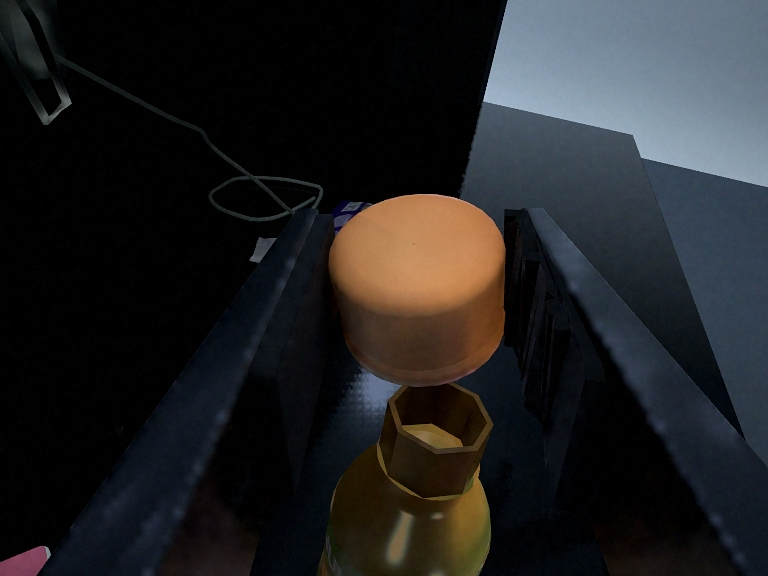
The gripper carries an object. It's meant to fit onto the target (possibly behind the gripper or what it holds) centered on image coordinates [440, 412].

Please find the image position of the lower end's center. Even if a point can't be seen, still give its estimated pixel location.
(422, 318)
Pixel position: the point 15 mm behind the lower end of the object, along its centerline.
(416, 262)
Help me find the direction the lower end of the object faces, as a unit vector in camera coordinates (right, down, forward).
[0.13, 0.69, 0.72]
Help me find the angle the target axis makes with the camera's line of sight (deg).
47.2 degrees
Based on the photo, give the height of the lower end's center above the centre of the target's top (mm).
31.4 mm
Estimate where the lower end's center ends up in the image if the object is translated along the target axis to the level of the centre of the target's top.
(396, 431)
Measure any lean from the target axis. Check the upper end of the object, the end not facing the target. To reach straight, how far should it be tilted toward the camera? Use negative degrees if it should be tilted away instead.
-18.8°
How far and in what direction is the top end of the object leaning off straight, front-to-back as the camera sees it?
18.8° toward the camera
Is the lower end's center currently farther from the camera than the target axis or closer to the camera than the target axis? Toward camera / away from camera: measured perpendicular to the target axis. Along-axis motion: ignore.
Closer
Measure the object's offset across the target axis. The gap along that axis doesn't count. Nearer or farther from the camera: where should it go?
farther
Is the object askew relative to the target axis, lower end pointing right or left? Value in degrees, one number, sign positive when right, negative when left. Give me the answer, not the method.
11.7
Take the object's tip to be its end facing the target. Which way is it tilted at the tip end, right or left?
right
